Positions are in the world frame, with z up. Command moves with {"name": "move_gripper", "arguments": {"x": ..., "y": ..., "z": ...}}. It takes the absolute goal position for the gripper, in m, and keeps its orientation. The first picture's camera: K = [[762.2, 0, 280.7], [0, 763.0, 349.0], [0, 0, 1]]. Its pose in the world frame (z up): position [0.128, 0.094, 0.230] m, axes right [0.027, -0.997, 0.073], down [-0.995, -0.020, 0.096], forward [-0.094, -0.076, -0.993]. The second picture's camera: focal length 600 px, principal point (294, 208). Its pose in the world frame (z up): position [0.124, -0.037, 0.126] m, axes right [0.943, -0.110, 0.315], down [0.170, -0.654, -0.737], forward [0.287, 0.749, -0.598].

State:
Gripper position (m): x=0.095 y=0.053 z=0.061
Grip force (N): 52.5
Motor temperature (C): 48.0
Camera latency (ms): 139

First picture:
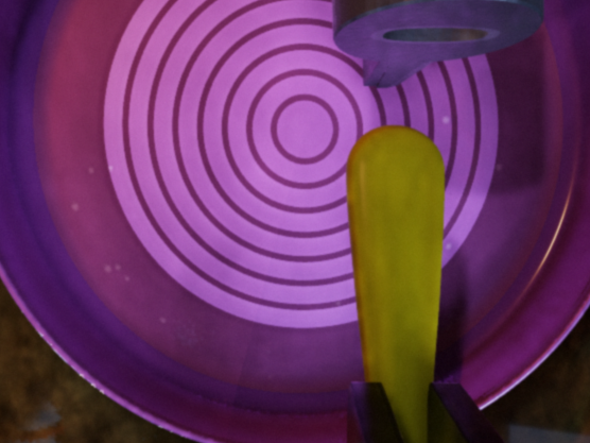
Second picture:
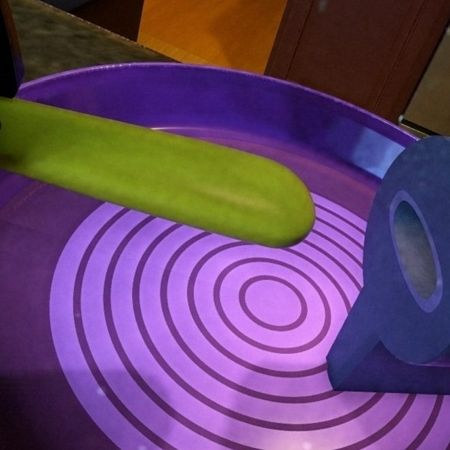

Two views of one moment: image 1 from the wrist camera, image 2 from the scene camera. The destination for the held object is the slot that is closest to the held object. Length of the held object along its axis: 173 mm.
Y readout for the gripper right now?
0.053 m
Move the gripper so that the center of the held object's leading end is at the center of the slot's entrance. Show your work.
Now at x=0.095 y=0.053 z=0.061
Move by x=0.020 y=-0.008 z=0.002
x: 0.095 + 0.020 = 0.115
y: 0.053 - 0.008 = 0.045
z: 0.061 + 0.002 = 0.063
Answer: {"name": "move_gripper", "arguments": {"x": 0.115, "y": 0.045, "z": 0.063}}
